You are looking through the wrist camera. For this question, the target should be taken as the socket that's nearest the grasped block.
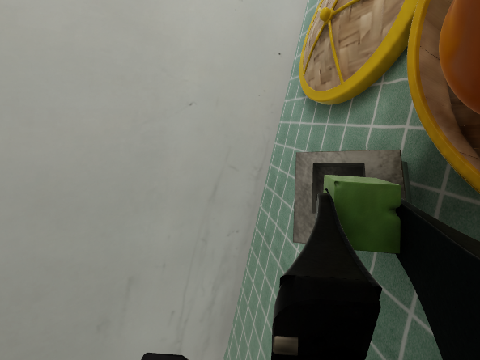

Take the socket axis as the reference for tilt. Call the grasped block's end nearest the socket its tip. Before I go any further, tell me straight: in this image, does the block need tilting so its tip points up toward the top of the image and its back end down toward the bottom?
No
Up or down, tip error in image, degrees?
Up 14°
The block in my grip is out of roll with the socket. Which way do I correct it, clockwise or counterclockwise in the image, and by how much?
Counterclockwise, by 3°.
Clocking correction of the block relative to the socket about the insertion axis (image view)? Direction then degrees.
CCW 3 deg
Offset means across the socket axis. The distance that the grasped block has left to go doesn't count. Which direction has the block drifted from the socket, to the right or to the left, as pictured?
It has drifted to the right.
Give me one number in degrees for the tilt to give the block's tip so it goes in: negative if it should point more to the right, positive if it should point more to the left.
-16°
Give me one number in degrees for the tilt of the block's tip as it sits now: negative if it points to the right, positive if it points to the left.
+16°
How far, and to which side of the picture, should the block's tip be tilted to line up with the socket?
16° to the right
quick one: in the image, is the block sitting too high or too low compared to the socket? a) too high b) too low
b
